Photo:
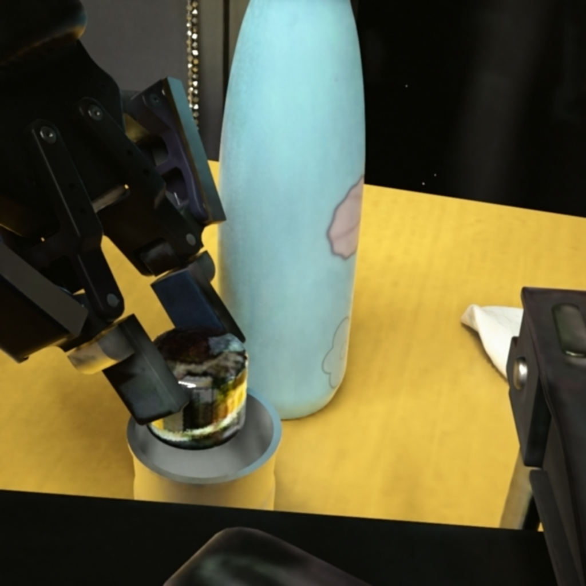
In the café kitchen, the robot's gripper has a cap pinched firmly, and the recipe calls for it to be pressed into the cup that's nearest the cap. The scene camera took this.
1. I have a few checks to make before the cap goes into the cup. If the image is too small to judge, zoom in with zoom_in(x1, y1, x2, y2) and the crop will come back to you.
zoom_in(60, 260, 370, 570)
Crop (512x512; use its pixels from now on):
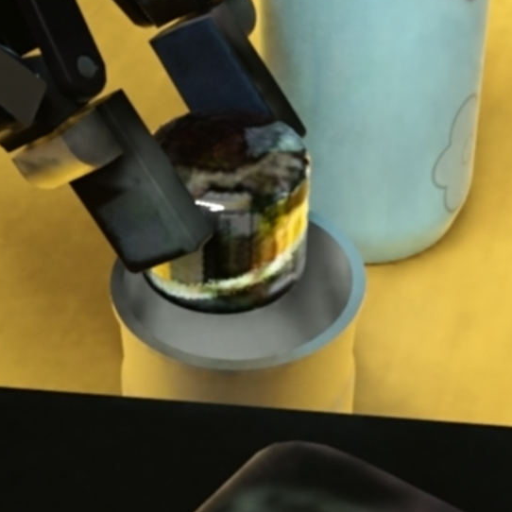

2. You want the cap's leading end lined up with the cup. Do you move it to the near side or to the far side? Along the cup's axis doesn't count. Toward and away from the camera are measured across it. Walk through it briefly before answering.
Leading end at (222,259), cup at (239,280)
Gap along the axis ≈ 2.7 mm
Pushed straight in, it lands at (222,269)
Its miss has a component of 11.9 px to the far side
Scale that way ≈ 2.97 px/mm
Offset = 11.9 / 2.97 = 4.0 mm
Answer: near side

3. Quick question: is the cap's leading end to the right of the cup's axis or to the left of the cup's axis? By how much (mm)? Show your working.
Leading end at (222,259), cup at (239,280)
Gap along the axis ≈ 2.7 mm
Pushed straight in, it lands at (222,269)
Its miss has a component of 16.0 px left
Scale that way ≈ 4.41 px/mm
Offset = 16.0 / 4.41 = 3.6 mm
Answer: 3.6 mm left
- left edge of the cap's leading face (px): (139,261)
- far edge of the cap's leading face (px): (222,207)
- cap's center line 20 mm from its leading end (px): (222,190)
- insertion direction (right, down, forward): [-0.05, 0.83, 0.56]
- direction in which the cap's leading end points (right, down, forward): [-0.05, 0.83, 0.55]
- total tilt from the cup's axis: 1°
